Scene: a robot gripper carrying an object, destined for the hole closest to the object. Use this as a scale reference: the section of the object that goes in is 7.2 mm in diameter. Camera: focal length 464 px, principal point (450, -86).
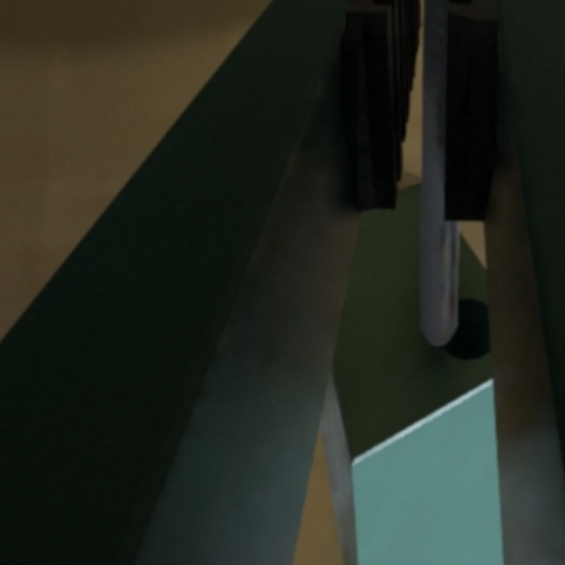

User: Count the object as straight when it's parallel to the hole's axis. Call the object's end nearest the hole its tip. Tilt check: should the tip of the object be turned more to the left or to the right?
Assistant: right
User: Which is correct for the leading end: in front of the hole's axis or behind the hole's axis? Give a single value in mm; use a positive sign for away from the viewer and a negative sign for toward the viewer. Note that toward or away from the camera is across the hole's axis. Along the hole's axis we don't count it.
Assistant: -2
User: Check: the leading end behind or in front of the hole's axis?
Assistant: in front
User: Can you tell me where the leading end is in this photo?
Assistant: (438, 332)
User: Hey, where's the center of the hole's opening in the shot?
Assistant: (467, 327)
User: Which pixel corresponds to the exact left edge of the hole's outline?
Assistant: (435, 329)
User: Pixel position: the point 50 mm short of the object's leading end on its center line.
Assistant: (441, 79)
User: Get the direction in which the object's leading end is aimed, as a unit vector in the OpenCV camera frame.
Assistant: [-0.01, 1.00, 0.07]
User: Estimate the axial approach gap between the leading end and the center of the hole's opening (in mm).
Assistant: 2 mm
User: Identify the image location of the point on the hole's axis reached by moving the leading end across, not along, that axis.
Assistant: (467, 318)
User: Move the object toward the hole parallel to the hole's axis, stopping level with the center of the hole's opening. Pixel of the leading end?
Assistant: (438, 341)
